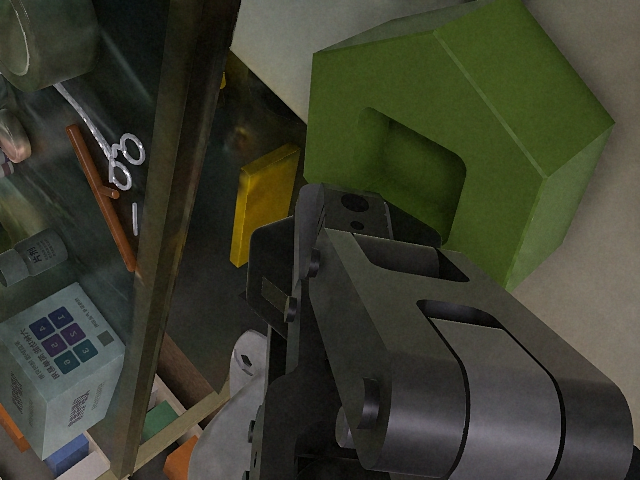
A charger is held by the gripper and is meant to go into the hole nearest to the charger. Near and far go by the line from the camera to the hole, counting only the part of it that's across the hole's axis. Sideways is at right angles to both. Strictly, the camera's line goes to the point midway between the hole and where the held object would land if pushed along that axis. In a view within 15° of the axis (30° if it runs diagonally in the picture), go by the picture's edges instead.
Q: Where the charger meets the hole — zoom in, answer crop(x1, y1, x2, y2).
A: crop(140, 90, 530, 480)
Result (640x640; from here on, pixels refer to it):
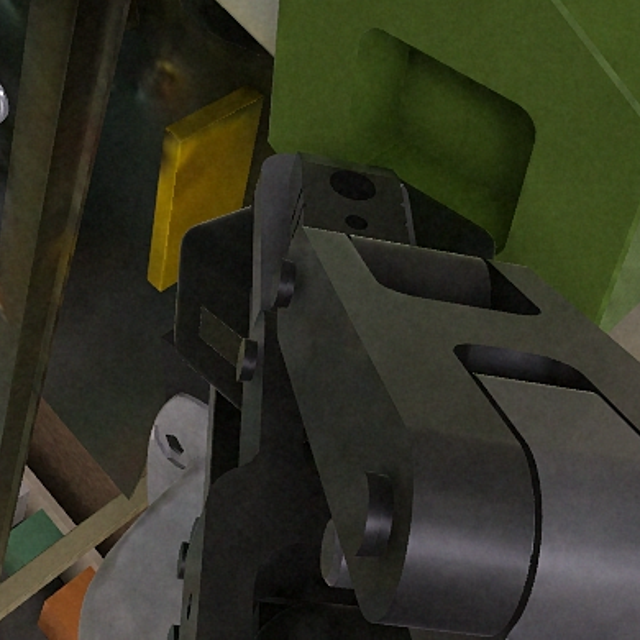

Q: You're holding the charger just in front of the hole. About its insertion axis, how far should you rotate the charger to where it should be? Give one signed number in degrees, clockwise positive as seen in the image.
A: +6°

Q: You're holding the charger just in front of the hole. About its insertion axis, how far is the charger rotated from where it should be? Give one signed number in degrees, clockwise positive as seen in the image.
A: -6°

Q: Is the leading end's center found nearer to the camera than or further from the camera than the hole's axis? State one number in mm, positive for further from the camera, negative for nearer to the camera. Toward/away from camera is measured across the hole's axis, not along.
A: 9.2

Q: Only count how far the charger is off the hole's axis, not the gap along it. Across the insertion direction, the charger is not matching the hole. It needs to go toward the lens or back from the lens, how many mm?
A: Toward the lens, 9.2 mm.

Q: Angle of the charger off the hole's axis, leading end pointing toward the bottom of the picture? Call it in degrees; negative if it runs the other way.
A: 10

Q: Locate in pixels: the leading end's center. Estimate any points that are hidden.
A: (425,255)

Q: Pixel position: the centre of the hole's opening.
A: (432,143)

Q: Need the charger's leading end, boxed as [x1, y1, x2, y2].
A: [357, 158, 505, 353]

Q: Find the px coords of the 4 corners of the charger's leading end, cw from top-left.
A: (377,158), (505,235), (475,353), (357,272)

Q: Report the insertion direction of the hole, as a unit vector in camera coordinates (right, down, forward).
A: [0.68, -0.45, 0.57]

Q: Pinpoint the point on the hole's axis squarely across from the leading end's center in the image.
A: (405,160)

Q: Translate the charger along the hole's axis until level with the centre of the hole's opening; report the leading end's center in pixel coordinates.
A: (450,236)
